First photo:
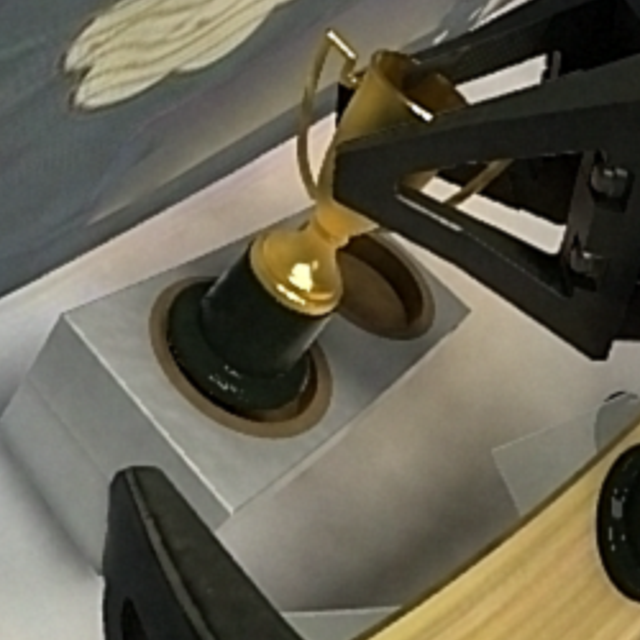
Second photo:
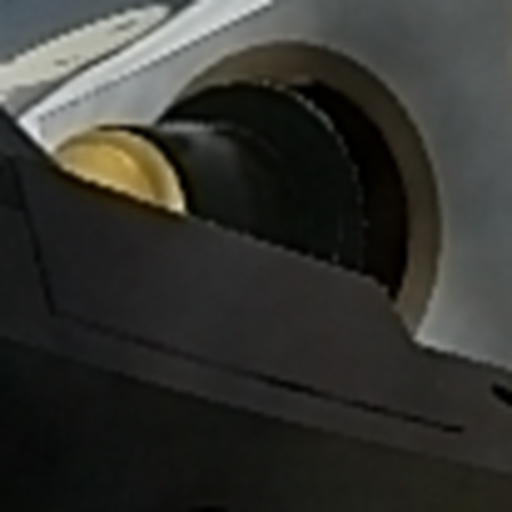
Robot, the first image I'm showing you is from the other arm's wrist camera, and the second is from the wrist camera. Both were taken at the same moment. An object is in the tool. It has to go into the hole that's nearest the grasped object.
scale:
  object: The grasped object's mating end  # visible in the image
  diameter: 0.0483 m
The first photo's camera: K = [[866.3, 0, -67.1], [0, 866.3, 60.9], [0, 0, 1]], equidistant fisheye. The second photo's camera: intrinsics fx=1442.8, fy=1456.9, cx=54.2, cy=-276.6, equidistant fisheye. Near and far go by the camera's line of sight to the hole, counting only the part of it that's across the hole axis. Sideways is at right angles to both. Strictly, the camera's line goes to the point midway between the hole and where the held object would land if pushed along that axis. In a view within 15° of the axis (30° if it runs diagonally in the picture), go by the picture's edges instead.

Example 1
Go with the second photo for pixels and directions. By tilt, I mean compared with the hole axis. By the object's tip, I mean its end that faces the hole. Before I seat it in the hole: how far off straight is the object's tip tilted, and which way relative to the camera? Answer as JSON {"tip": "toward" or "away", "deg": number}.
{"tip": "away", "deg": 2}

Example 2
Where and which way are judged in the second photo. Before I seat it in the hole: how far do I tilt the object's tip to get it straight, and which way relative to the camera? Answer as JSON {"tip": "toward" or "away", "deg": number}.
{"tip": "toward", "deg": 2}

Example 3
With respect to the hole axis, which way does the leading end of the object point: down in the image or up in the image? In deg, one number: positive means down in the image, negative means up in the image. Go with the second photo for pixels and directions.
-2

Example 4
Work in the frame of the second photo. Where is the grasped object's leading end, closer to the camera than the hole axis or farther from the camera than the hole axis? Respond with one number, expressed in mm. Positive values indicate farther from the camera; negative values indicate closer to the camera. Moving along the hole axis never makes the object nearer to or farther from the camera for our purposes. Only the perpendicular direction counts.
4.2

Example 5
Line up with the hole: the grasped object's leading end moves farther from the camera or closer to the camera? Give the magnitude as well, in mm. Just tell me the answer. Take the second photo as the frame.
closer, 4.2 mm
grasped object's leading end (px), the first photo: [237, 344]
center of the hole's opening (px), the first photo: [244, 352]
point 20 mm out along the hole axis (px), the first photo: [277, 308]
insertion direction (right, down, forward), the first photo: [-0.26, 0.82, 0.52]
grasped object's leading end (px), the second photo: [235, 230]
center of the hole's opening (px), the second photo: [268, 236]
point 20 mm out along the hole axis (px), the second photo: [189, 232]
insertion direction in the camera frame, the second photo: [0.70, 0.29, 0.65]
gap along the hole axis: 3.4 mm
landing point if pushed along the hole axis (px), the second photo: [248, 231]
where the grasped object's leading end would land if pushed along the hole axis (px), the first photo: [232, 351]

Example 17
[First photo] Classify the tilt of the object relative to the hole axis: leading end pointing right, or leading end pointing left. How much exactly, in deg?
left, 2 degrees
